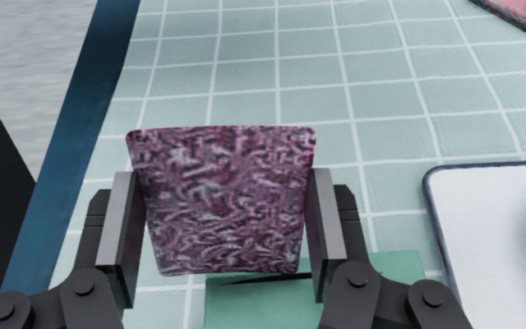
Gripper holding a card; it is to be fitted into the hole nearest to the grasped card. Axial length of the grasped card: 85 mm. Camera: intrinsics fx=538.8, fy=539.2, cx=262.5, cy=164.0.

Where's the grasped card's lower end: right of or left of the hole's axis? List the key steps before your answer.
Leading end at [229, 273], hole at [301, 276]
Gap along the axis ≈ 2.4 mm
Pushed straight in, it lands at [229, 277]
Its miss has a component of 70.8 px left
Scale that way ≈ 2.45 px/mm
Offset = 70.8 / 2.45 = 28.9 mm
Final answer: Left
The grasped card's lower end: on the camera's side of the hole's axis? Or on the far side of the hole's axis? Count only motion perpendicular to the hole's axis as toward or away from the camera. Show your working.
Leading end at [229, 273], hole at [301, 276]
Gap along the axis ≈ 2.4 mm
Pushed straight in, it lands at [229, 277]
Its miss has a component of 8.3 px away from the camera
Scale that way ≈ 2.11 px/mm
Offset = 8.3 / 2.11 = 3.9 mm
Final answer: Far side
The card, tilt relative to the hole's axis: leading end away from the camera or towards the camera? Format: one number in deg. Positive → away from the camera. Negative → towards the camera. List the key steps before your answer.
If it were straight, the card would be seen about 34° from end-on
It's seen about 29° from end-on
Its rear end leans 34 - 29 = 5° towards the camera, so its leading end points away from the camera
Final answer: 5
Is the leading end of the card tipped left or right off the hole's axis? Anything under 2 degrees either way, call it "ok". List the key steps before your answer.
Leading end at [229, 273]
50 mm back along its center line: [225, 200]
If it were straight, that would be at [211, 193]
The difference has a component of 12.8 px right
At about 2.95 px/mm, that's 12.8 / 2.95 = 4.3 mm
Its rear end leans asin(4.3 / 50) = 5° that way, so its leading end points left
Final answer: Left
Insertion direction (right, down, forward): [0.07, 0.69, 0.72]
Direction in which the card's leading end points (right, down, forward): [-0.02, 0.65, 0.76]
